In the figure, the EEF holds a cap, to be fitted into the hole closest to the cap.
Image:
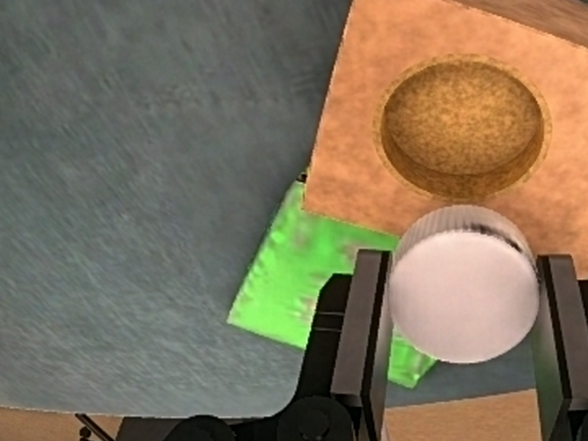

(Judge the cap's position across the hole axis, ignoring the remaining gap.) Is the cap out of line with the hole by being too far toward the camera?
No

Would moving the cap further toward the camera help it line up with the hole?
Yes

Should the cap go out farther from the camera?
No

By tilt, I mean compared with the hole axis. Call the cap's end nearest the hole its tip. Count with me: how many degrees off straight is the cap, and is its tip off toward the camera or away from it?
21 degrees, away from the camera.

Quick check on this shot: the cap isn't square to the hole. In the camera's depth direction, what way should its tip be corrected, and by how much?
Toward the camera, 21°
